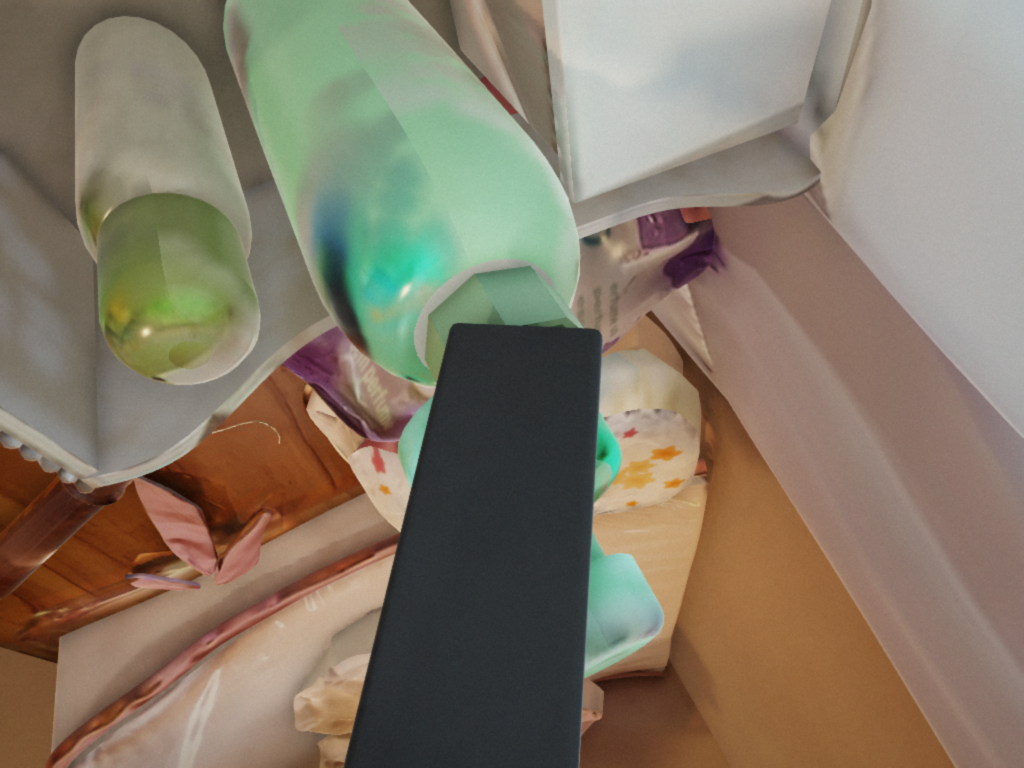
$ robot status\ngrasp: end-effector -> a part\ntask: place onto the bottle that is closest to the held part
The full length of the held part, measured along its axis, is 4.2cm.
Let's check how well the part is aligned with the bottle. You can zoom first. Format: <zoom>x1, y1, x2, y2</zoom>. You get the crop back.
<zoom>190, 160, 760, 730</zoom>
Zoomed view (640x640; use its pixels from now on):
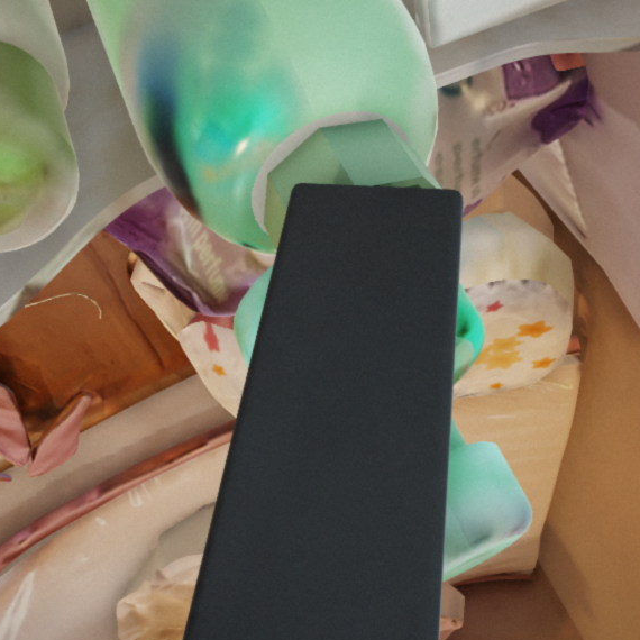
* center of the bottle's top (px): (375, 245)
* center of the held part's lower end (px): (337, 292)
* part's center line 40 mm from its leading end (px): (463, 544)
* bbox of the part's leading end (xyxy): [231, 218, 434, 355]
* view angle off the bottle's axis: 55°
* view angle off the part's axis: 61°
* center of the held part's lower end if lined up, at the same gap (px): (385, 262)
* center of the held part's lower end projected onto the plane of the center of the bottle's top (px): (327, 275)
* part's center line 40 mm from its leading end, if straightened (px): (466, 538)

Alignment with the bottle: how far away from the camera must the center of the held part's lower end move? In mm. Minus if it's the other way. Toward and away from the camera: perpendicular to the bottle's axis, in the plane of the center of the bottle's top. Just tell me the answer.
-0.6

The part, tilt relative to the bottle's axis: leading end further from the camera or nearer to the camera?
nearer
